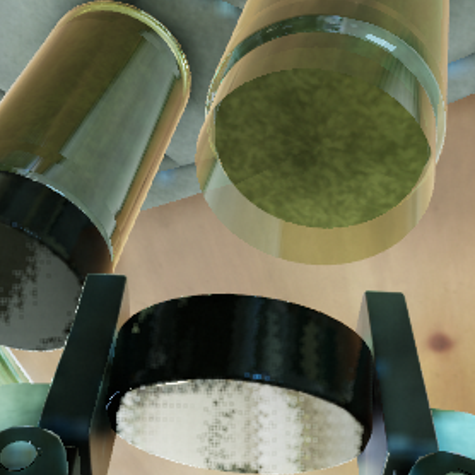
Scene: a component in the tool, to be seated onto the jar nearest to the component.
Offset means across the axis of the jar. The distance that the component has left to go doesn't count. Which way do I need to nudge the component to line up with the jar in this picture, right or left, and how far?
Right, 4 mm

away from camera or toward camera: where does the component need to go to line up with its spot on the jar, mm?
toward camera, 25 mm

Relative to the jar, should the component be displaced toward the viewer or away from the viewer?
Toward the viewer

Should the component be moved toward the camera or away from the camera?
toward the camera

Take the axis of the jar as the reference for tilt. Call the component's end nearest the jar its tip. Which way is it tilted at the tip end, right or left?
left

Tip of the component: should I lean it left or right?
Right.

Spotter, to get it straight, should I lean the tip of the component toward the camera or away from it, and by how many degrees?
Away from the camera, 12°
